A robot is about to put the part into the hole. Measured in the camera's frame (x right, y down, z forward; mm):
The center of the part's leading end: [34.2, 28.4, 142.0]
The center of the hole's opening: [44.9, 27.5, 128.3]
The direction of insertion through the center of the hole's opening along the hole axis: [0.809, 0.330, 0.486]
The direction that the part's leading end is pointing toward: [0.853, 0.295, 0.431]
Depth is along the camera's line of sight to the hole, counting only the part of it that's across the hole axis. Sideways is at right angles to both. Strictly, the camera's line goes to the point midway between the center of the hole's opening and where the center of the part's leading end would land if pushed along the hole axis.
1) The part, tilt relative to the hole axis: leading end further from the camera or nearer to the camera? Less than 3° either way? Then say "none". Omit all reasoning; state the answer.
Nearer
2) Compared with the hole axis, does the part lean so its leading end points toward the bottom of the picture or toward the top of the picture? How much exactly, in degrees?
2° up
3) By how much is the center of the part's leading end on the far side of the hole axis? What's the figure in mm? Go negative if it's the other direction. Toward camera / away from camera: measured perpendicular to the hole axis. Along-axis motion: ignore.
17.1
